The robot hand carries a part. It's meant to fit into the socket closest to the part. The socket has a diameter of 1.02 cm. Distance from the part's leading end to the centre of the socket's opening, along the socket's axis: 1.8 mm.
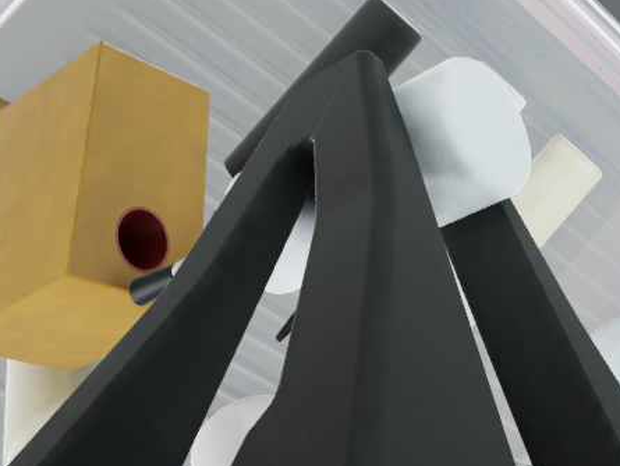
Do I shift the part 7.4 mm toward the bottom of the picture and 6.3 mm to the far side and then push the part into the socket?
No. That move goes the wrong way. Move the part 7.4 mm toward the top of the picture and 6.3 mm to the far side. Then guide it straight in.
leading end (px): [140, 291]
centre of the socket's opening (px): [143, 239]
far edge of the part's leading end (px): [150, 286]
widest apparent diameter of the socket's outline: 62 px
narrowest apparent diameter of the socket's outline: 47 px
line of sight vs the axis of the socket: 42°
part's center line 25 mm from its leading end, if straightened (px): [245, 239]
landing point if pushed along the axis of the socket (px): [133, 295]
